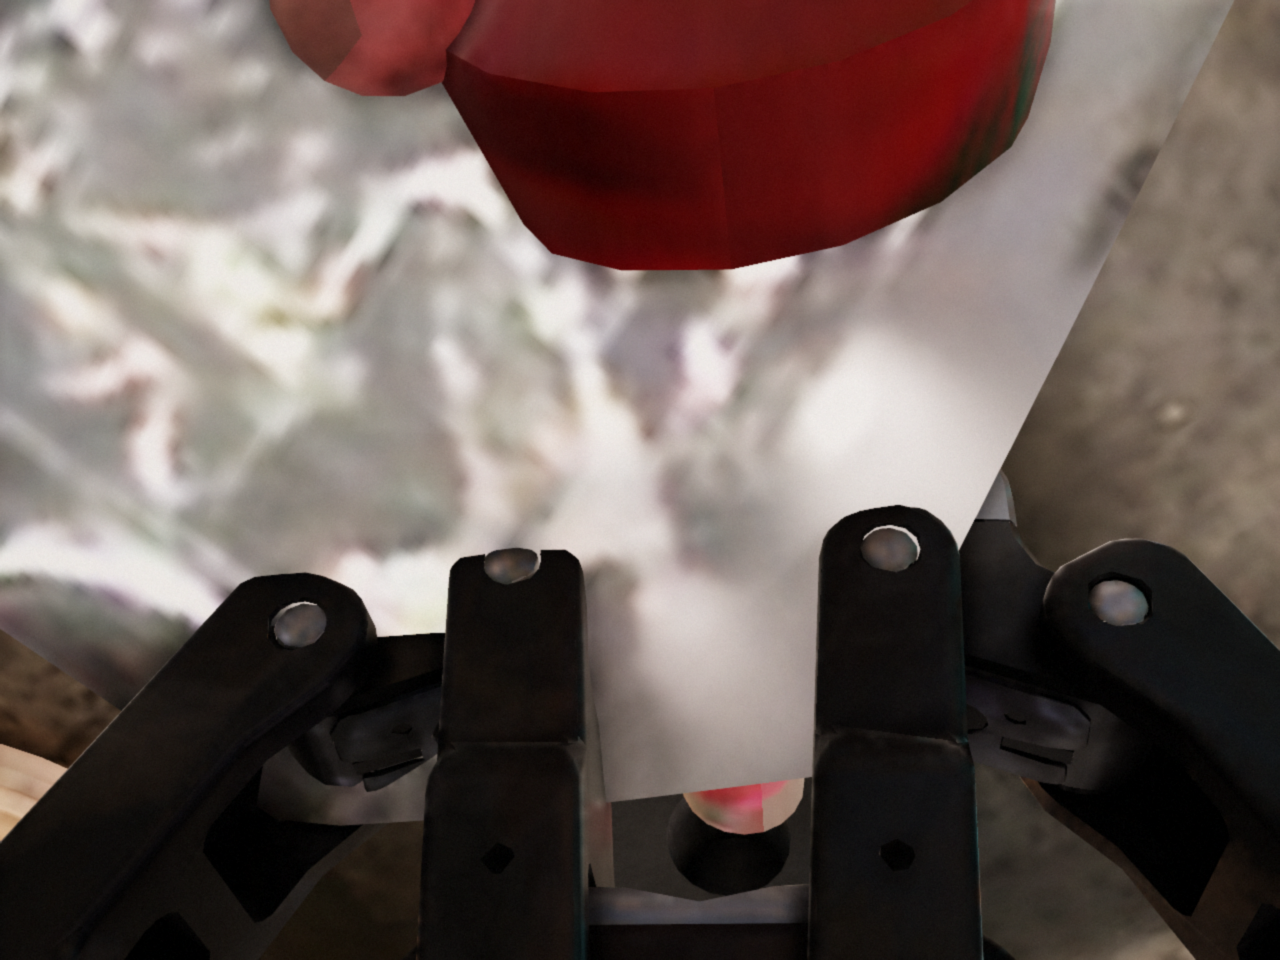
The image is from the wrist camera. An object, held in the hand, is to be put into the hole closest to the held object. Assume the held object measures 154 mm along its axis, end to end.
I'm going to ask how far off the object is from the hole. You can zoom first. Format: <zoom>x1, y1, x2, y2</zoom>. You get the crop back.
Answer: <zoom>600, 640, 920, 960</zoom>
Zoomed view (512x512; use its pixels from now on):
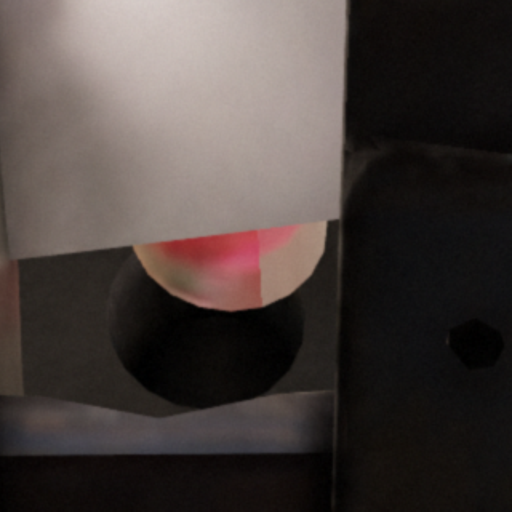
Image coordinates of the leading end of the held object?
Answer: (227, 225)
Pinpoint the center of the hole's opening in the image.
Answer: (205, 314)
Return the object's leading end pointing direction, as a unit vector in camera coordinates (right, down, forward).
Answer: [0.10, 0.67, 0.74]
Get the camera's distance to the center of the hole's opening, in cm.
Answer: 27.7 cm
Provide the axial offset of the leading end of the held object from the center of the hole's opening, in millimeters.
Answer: 40.8 mm
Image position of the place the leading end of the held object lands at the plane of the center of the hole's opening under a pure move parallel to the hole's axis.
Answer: (247, 373)
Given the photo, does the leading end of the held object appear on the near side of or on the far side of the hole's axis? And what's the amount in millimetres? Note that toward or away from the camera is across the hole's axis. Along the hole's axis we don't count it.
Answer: Near side, 7.5 mm
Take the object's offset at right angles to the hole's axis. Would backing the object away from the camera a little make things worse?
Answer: No
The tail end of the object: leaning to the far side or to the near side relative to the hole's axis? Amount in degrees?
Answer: Far side, 7°
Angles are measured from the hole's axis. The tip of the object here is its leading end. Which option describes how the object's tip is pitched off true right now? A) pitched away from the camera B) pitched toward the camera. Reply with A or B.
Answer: B
